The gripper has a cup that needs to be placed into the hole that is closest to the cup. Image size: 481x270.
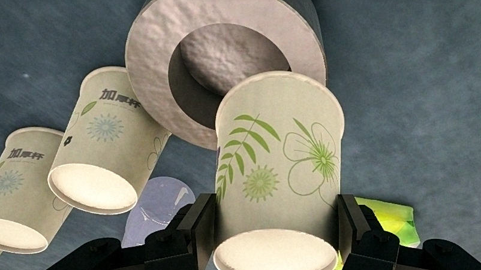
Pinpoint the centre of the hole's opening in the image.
(230, 85)
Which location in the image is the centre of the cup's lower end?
(278, 126)
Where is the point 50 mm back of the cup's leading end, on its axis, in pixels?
(276, 195)
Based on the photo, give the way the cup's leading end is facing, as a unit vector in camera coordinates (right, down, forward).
[-0.01, -0.75, 0.66]
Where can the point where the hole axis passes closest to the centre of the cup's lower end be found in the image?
(226, 112)
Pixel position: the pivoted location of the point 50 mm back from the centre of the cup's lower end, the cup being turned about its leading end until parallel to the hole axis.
(278, 195)
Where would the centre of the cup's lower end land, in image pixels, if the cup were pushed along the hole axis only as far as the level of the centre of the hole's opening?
(278, 100)
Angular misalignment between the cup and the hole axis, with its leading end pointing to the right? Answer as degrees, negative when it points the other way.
+1
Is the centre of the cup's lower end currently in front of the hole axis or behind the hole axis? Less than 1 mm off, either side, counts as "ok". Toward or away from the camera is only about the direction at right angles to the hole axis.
Behind
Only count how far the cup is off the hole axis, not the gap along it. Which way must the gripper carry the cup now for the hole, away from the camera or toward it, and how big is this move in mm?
Toward the camera, 7.3 mm.
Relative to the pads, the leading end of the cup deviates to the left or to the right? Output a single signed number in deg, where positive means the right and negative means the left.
0
